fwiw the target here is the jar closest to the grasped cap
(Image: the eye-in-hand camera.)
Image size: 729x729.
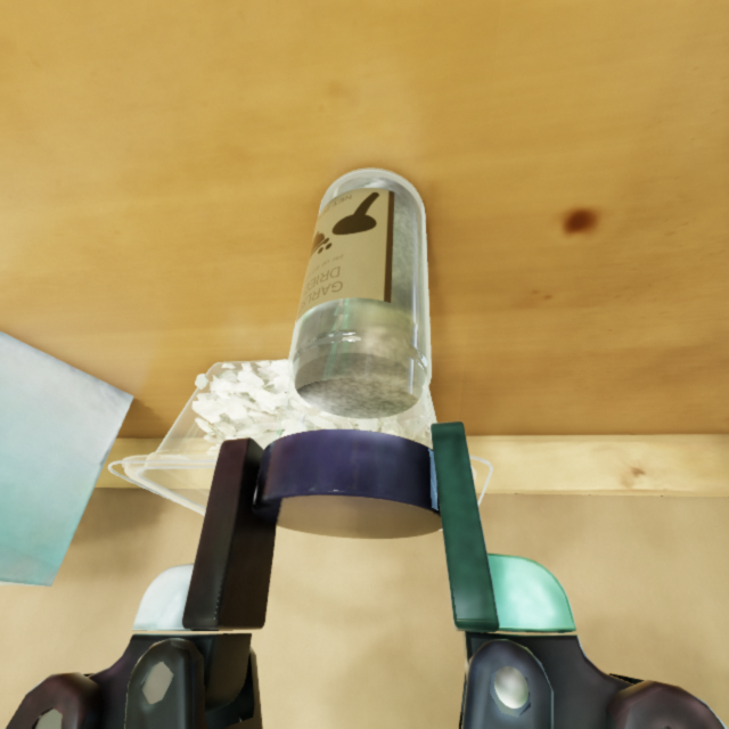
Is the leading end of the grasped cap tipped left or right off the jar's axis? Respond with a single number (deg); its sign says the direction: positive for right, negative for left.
0
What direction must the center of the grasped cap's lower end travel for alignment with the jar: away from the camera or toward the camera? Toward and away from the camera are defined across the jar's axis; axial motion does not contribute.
Away
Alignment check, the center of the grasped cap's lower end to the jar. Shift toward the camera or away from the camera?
Away
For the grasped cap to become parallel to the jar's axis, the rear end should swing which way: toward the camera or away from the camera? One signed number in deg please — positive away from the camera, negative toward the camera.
-1
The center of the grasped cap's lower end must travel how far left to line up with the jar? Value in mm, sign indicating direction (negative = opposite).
0.5
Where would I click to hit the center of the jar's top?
(358, 390)
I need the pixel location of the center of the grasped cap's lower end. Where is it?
(353, 465)
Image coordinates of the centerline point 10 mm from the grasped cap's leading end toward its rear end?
(350, 507)
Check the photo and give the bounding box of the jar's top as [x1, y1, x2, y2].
[294, 352, 423, 419]
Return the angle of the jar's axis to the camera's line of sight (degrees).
60°
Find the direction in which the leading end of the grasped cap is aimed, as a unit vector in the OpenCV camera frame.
[0.05, -0.83, 0.55]
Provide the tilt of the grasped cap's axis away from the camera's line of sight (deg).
71°
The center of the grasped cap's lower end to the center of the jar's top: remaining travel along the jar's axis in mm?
23.3 mm
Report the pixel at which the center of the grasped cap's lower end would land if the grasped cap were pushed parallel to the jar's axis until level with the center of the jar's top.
(360, 385)
